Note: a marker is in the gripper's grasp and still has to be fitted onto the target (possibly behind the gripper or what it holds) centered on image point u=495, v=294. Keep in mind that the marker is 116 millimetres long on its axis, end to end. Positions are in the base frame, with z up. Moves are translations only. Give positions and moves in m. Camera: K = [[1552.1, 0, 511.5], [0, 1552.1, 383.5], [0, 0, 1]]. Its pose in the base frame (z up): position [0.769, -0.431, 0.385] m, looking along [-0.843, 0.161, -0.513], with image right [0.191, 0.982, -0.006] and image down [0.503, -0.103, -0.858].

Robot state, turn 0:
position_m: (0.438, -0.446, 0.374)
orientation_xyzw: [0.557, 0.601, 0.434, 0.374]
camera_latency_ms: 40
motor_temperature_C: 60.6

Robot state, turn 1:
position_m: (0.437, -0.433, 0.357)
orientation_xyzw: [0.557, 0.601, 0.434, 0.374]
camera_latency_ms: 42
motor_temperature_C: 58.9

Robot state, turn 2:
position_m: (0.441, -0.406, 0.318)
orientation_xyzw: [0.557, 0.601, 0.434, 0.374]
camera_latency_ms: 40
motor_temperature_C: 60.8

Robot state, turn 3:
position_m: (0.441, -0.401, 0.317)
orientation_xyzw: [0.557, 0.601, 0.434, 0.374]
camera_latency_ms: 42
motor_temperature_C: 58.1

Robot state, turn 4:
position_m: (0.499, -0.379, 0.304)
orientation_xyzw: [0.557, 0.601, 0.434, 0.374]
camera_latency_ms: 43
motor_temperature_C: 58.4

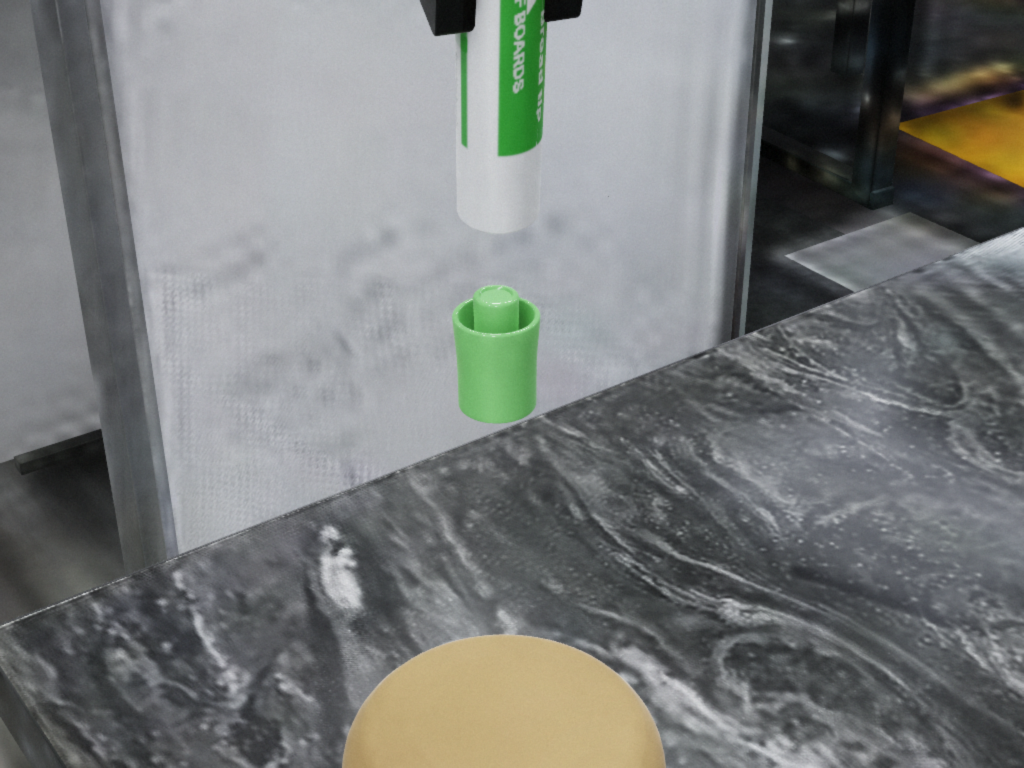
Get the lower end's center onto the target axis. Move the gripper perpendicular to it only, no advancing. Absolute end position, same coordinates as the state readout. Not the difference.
(0.501, -0.380, 0.304)
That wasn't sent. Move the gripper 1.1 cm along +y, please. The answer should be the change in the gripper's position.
(0.000, 0.011, 0.000)
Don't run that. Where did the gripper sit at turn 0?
(0.438, -0.446, 0.374)
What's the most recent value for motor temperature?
58.4 C
